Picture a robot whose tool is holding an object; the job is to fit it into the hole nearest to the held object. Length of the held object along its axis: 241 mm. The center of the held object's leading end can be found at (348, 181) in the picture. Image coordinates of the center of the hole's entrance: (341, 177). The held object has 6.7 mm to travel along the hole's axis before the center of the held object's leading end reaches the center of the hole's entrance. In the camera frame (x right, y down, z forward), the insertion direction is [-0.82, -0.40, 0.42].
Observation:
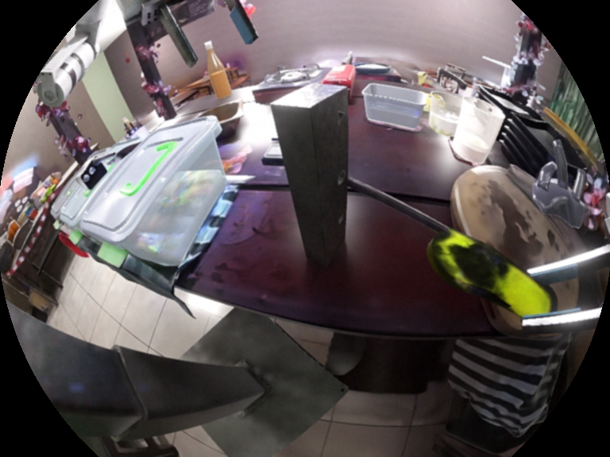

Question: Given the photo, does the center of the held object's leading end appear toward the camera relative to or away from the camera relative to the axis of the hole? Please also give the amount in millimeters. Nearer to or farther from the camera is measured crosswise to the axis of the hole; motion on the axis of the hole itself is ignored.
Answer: Can't tell exactly from this view: probably between 0.0 mm and 11.0 mm away. A closer look or another angle would help.
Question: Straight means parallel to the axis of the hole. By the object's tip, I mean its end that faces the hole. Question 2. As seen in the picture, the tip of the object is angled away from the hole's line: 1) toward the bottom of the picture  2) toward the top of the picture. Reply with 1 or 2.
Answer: 2
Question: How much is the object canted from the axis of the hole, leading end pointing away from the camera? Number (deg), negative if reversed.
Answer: -2
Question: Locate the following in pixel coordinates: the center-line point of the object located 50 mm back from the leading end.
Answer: (402, 206)
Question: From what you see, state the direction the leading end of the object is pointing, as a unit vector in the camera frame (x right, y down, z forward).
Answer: [-0.81, -0.45, 0.37]
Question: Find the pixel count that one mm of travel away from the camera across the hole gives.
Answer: 0.4
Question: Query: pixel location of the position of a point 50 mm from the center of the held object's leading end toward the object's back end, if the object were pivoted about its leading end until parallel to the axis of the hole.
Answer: (403, 202)
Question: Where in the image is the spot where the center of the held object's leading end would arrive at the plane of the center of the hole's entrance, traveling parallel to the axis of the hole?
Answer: (341, 179)
